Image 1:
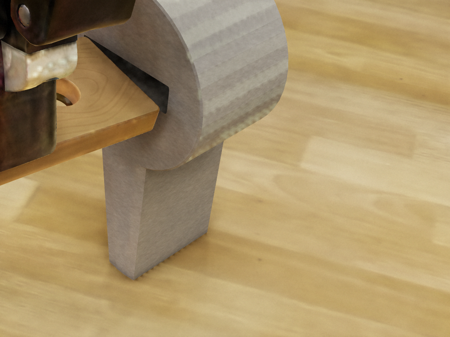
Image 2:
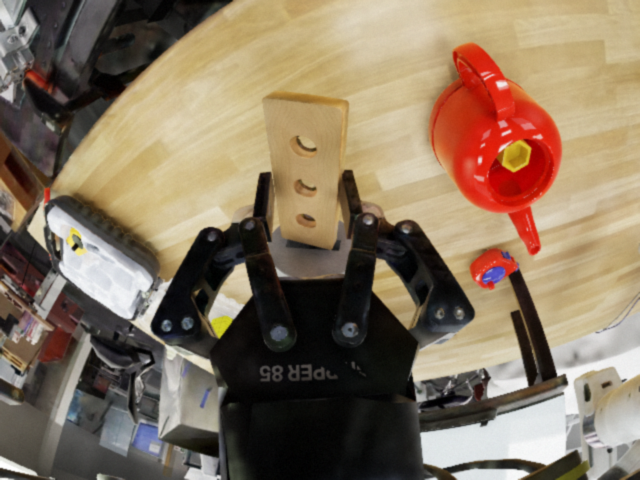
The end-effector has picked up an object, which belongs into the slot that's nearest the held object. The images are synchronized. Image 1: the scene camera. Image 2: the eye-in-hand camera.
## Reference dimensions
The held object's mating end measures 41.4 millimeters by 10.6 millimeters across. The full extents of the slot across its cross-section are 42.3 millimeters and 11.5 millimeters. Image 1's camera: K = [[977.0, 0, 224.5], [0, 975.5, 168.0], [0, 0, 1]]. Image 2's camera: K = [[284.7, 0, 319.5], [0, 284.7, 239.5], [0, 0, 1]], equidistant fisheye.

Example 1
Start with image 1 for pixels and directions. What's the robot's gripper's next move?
Tilt the object's back end 7° toward the bottom of the picture and 4° away from the viewer, pivoting on its leading end. Roll it 11° anticlockwise, as seen from its back end. Shift the object 1 mm toward the top of the picture and 3 mm away from the viewer. Then push it straight in.
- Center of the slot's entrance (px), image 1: (124, 73)
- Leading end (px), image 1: (120, 80)
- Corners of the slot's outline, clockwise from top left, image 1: (82, 33), (169, 87), (167, 116), (82, 61)
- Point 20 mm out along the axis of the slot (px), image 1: (77, 96)
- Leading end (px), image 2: (309, 240)
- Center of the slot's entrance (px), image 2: (313, 243)
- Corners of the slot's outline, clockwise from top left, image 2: (287, 236), (340, 240), (340, 250), (285, 247)
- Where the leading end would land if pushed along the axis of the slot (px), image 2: (309, 244)
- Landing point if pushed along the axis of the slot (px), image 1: (130, 75)
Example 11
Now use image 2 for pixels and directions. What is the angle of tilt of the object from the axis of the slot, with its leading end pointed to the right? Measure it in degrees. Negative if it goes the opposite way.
0
